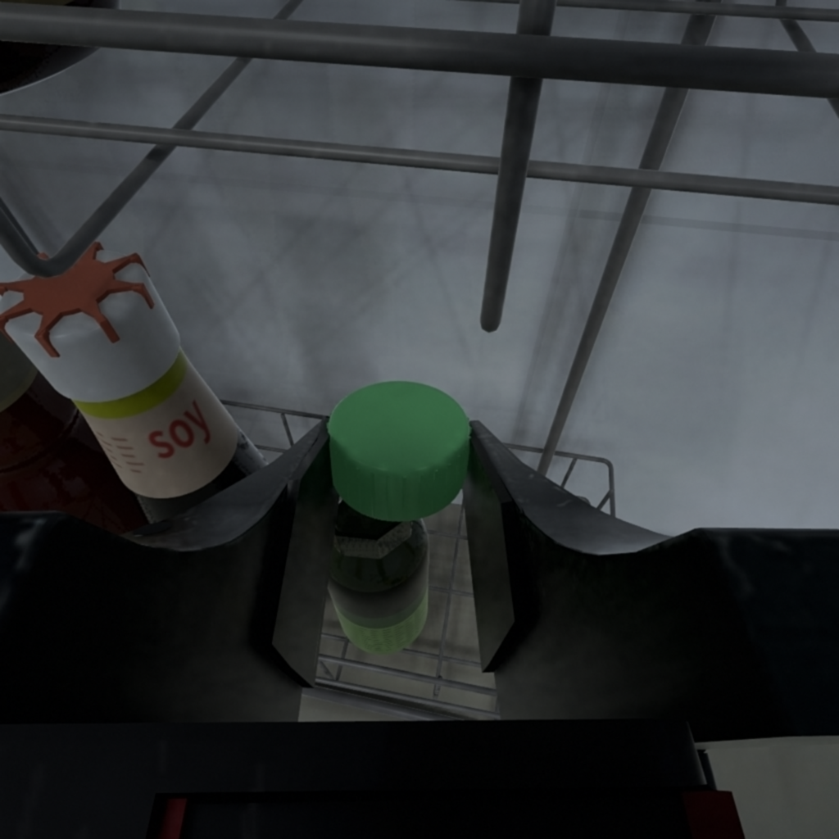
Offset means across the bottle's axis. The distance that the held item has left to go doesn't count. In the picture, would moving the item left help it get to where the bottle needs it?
Yes
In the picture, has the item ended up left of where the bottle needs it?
No
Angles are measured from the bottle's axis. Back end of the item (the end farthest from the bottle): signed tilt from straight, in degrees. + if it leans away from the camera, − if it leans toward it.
13°
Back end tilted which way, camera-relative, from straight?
Away from the camera.
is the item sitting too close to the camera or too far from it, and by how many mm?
too close to the camera, 3.2 mm
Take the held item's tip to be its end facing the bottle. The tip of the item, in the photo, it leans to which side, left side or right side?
left
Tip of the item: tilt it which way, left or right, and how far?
4° to the right
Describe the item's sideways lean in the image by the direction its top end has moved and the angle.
Right, 4°
